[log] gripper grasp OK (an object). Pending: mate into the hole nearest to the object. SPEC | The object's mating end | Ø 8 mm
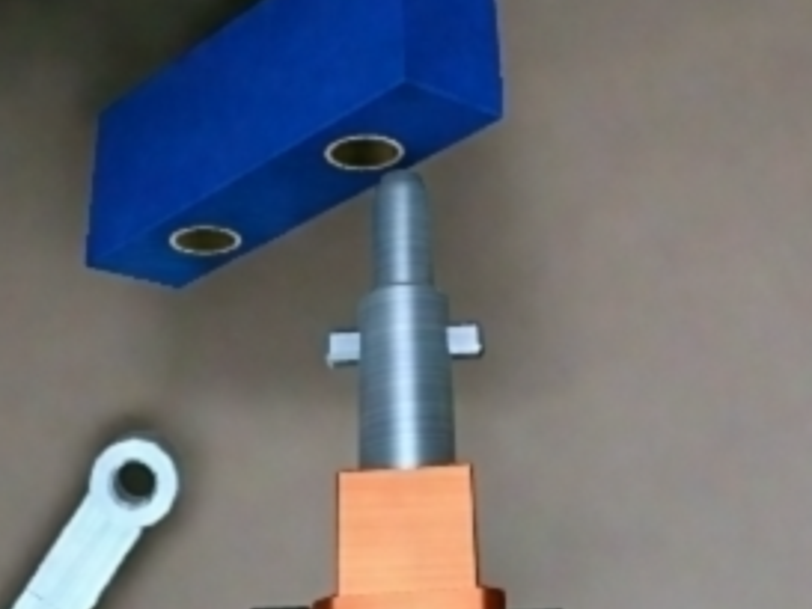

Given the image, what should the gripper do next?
Tilt the object's tail end 2° to the far side, pivoting on its leading end. Move the object 5 mm left and 2 mm to the near side. Then slide it straight in.
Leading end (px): (401, 177)
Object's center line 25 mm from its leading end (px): (404, 352)
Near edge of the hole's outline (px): (363, 138)
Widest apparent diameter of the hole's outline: 68 px
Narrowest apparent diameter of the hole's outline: 29 px
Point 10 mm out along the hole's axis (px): (365, 220)
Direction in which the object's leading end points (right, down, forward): [-0.05, -0.81, 0.59]
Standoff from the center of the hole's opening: 3 mm
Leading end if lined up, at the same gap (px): (364, 173)
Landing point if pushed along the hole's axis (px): (400, 157)
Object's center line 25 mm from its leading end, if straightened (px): (407, 355)
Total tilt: 2°
